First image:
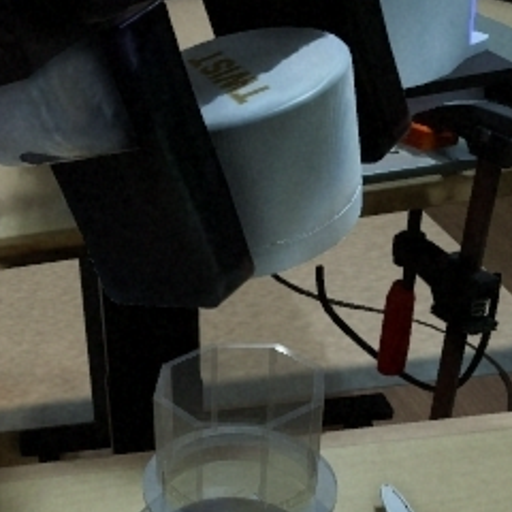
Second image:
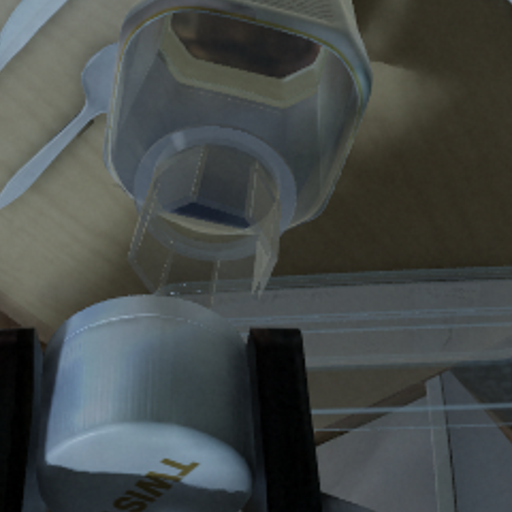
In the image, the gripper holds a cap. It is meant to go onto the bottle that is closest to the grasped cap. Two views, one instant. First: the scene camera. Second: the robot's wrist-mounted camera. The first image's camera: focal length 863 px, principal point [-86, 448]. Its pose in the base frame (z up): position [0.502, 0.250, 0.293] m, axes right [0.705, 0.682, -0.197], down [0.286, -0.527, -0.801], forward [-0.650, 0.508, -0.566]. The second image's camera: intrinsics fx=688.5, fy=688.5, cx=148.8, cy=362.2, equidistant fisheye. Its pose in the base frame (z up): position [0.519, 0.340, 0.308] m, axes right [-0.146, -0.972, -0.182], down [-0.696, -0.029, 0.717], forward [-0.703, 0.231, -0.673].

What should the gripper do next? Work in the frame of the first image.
Tilt the cap's rear end 6° to the right and 8° further from the camera, pivoting on its leading end. Shift the cap 6.1 mm nearer to the camera. Then slide it straight on.
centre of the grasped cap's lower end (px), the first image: [243, 217]
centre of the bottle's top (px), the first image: [237, 382]
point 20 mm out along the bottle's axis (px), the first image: [239, 266]
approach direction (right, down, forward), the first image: [0.20, 0.80, 0.57]
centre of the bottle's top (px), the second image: [200, 259]
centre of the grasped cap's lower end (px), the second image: [145, 372]
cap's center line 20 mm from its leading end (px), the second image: [143, 483]
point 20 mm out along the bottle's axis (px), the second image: [184, 339]
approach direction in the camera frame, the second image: [0.18, -0.72, 0.67]
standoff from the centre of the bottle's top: 24.9 mm
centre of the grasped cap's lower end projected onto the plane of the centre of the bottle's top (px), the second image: [171, 270]
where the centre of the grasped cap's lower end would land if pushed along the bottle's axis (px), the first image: [240, 362]

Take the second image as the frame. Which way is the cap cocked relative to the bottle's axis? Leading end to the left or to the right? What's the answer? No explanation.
left

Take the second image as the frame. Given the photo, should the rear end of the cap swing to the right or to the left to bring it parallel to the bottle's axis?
left
